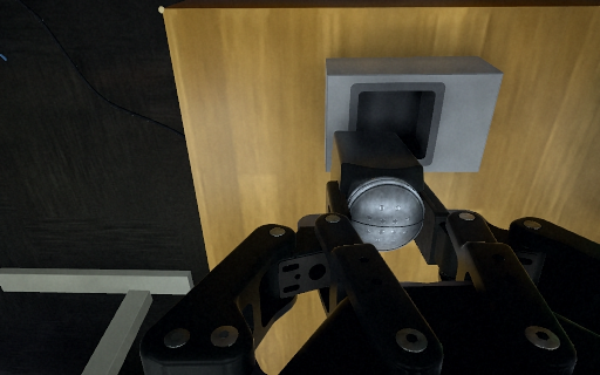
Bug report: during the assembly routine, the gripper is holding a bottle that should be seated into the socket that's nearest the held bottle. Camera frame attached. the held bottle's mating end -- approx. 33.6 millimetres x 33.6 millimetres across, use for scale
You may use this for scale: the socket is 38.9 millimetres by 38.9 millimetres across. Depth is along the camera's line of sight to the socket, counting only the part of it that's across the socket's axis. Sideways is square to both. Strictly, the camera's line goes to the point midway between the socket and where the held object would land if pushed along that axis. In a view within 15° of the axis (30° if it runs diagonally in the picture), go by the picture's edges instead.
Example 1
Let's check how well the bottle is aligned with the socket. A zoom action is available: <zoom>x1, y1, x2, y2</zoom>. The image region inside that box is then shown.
<zoom>250, 20, 530, 300</zoom>
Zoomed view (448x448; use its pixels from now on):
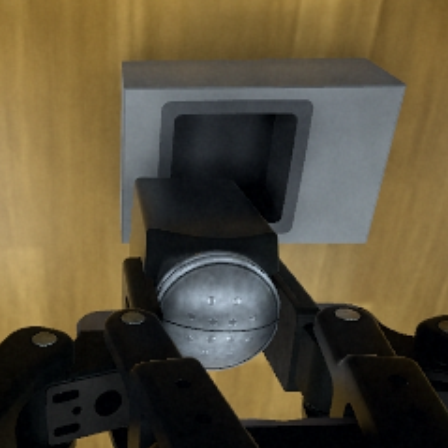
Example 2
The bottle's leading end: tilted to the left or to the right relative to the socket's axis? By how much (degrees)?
left, 4°
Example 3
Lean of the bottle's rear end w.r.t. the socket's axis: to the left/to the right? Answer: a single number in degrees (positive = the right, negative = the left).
4
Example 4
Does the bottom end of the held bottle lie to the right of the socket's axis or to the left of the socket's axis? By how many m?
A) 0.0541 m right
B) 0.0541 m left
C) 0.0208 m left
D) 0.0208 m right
C
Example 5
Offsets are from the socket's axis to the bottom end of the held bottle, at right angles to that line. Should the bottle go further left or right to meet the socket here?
right
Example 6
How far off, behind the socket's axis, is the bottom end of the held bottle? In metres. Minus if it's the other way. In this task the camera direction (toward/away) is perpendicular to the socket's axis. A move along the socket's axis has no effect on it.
0.0104
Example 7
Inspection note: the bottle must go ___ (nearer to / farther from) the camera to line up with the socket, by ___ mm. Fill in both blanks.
Nearer to, 10.4 mm
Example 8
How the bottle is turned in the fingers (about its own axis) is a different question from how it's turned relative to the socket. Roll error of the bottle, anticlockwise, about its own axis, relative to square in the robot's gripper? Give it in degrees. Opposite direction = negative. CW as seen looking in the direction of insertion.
-2
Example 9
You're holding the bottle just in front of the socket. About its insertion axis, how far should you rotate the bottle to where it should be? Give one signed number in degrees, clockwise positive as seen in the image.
-3°
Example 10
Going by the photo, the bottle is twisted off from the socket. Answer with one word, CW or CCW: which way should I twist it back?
CCW
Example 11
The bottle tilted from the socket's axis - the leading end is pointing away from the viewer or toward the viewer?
away
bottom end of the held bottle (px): (179, 225)
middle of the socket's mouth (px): (230, 171)
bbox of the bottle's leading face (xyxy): [127, 175, 235, 271]
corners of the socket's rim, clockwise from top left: (174, 114), (299, 112), (281, 223), (167, 223)
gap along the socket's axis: 0.0061 m
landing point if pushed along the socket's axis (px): (178, 216)
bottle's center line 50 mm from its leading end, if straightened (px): (197, 311)
